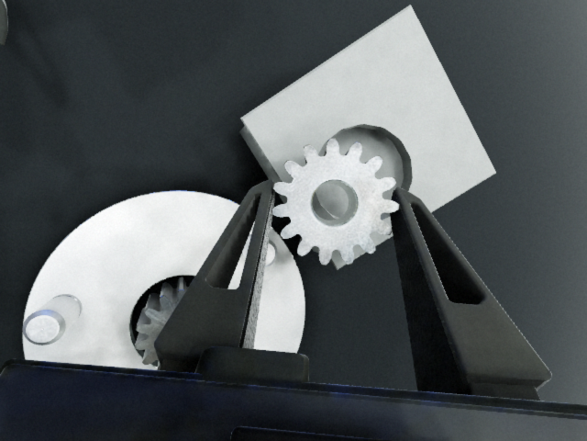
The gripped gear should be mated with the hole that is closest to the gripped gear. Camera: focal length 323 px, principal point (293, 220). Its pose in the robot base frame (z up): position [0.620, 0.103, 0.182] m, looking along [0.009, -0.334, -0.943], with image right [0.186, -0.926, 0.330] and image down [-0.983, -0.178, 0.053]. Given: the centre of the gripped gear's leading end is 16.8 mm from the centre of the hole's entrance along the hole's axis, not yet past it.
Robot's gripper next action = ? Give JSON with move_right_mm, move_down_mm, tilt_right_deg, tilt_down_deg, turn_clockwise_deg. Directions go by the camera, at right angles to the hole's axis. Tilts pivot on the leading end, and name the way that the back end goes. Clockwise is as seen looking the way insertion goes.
{"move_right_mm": 16.9, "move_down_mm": -9.7, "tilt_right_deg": 5, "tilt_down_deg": 6, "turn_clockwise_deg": 0}

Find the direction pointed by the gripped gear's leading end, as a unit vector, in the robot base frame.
[0.09, -0.37, -0.92]

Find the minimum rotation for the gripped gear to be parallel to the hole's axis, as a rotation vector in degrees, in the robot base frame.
[6, -5, 2]

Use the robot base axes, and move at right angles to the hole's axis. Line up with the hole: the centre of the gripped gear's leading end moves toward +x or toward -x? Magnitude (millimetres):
12.6 mm +x

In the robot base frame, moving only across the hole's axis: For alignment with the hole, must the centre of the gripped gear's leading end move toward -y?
yes
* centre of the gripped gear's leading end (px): (330, 202)
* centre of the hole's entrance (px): (362, 176)
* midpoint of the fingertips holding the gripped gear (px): (333, 190)
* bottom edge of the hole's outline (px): (360, 225)
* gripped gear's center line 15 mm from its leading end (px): (332, 202)
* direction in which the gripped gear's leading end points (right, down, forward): [0.06, -0.07, 1.00]
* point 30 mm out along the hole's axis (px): (382, 179)
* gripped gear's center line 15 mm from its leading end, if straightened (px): (335, 207)
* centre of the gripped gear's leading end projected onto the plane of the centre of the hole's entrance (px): (325, 197)
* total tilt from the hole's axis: 8°
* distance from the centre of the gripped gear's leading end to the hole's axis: 19.5 mm
